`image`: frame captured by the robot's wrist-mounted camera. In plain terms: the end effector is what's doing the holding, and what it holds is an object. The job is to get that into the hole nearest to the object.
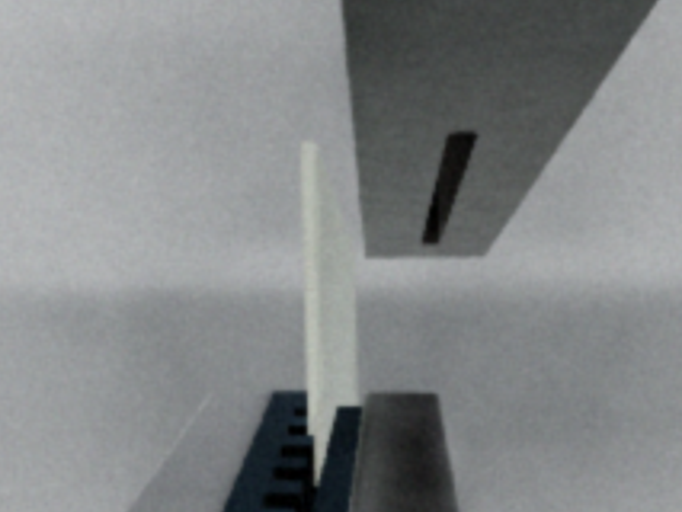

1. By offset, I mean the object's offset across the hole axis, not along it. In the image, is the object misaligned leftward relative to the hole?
Yes
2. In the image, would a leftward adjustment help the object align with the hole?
No
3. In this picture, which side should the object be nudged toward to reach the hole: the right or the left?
It should be nudged toward the right.
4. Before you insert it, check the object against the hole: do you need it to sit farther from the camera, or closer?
Farther
